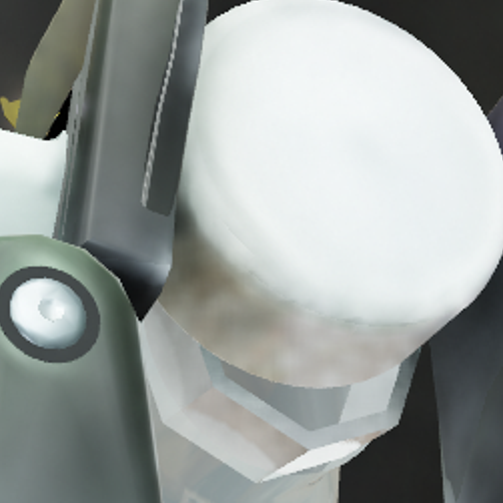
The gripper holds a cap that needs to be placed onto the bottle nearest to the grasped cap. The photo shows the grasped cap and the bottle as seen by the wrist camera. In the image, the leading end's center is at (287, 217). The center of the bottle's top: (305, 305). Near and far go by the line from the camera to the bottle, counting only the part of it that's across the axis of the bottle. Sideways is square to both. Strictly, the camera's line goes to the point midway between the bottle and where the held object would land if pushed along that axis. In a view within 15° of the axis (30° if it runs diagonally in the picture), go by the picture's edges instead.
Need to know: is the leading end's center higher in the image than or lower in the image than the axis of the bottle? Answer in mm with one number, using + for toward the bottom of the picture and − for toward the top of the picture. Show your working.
Leading end at (287, 217), bottle at (305, 305)
Gap along the axis ≈ 3.8 mm
Pushed straight on, it lands at (263, 236)
Its miss has a component of 80.1 px toward the top of the picture
Scale that way ≈ 12.15 px/mm
Offset = 80.1 / 12.15 = 6.6 mm
Answer: -6.6
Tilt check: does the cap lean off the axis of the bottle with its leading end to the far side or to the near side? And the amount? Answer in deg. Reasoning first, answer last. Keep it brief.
If it were straight, the cap would be seen about 42° from end-on
It's seen about 38° from end-on
Its tail end leans 42 - 38 = 4° to the near side, so its leading end points to the far side
Answer: 4° to the far side
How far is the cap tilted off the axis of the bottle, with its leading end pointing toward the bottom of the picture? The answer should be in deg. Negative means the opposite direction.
6
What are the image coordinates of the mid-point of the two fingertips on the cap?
(326, 69)
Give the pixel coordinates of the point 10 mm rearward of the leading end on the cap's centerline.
(340, 157)
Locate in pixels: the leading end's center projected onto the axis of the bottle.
(331, 287)
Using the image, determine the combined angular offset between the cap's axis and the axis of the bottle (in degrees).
8
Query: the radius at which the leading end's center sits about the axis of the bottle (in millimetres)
6.6
